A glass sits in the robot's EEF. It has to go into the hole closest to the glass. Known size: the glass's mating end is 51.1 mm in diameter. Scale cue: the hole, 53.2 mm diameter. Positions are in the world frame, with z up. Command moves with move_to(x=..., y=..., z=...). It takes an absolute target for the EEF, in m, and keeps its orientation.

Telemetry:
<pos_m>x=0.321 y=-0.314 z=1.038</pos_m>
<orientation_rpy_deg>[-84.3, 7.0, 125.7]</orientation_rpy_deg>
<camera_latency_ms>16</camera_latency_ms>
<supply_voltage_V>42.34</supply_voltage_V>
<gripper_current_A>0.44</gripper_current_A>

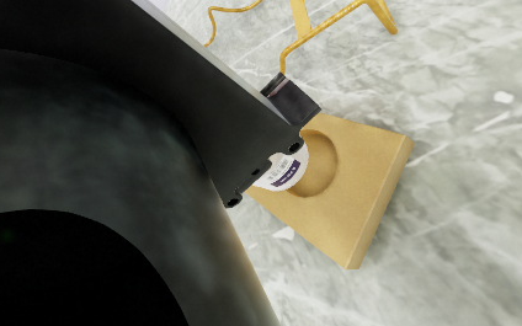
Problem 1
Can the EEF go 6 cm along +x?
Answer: move_to(x=0.381, y=-0.314, z=1.038)
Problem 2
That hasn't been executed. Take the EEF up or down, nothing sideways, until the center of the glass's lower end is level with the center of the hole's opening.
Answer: move_to(x=0.321, y=-0.314, z=1.027)
